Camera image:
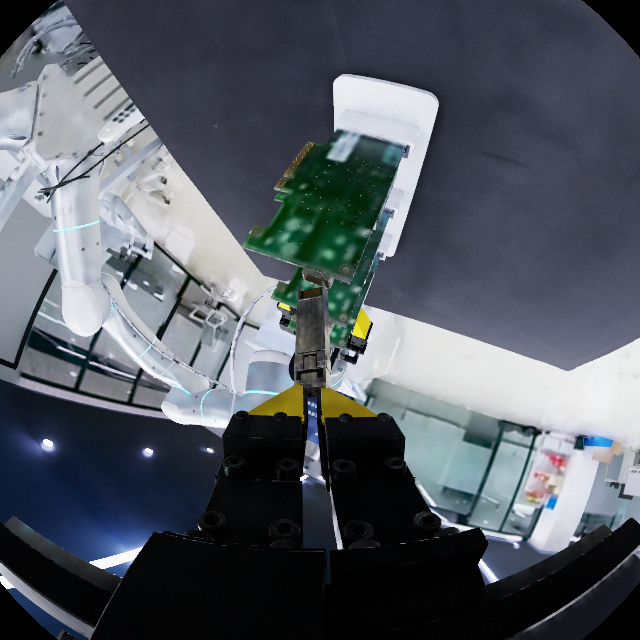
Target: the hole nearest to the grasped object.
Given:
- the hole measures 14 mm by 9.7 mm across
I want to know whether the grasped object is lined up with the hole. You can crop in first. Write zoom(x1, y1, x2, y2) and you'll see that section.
zoom(210, 250, 350, 390)
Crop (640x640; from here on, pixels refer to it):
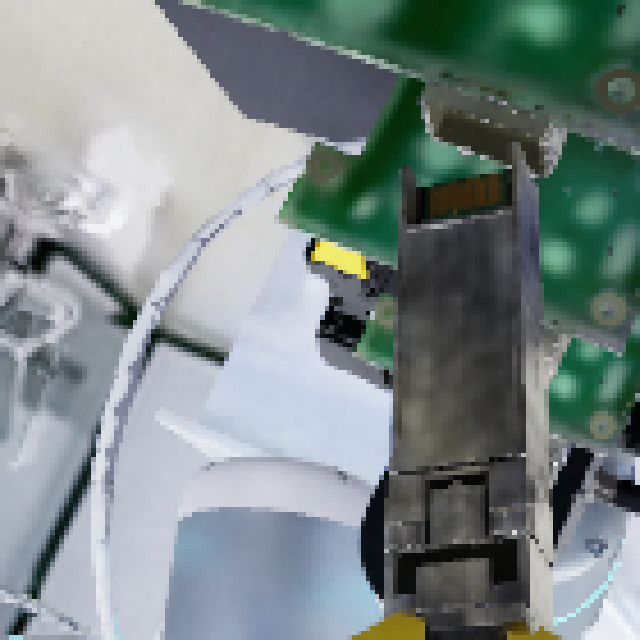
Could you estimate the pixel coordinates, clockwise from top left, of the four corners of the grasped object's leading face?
(400, 160), (519, 135), (538, 185), (424, 207)
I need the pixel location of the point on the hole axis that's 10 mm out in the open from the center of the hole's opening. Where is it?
(449, 214)
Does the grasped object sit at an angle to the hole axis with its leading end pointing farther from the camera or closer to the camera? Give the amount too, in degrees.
24.4 degrees farther
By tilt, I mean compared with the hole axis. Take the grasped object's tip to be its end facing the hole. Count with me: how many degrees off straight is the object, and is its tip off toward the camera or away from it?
24.4 degrees, away from the camera.
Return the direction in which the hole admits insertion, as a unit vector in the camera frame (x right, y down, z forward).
[0.39, -0.88, 0.26]
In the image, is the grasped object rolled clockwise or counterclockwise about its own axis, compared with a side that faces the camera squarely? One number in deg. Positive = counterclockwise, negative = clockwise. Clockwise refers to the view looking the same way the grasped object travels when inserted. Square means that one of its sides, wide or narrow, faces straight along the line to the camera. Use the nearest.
16.9
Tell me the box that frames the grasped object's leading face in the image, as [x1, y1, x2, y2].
[400, 135, 538, 207]
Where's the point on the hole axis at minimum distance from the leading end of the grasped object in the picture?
(470, 170)
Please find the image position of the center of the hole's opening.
(485, 138)
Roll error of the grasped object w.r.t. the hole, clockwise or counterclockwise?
counterclockwise
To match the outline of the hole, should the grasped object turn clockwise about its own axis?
yes
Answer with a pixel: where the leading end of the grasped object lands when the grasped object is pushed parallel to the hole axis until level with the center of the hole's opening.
(485, 140)
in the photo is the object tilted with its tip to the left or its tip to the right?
left
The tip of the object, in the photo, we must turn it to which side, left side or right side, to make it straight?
right
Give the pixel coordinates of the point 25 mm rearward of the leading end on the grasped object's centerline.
(469, 357)
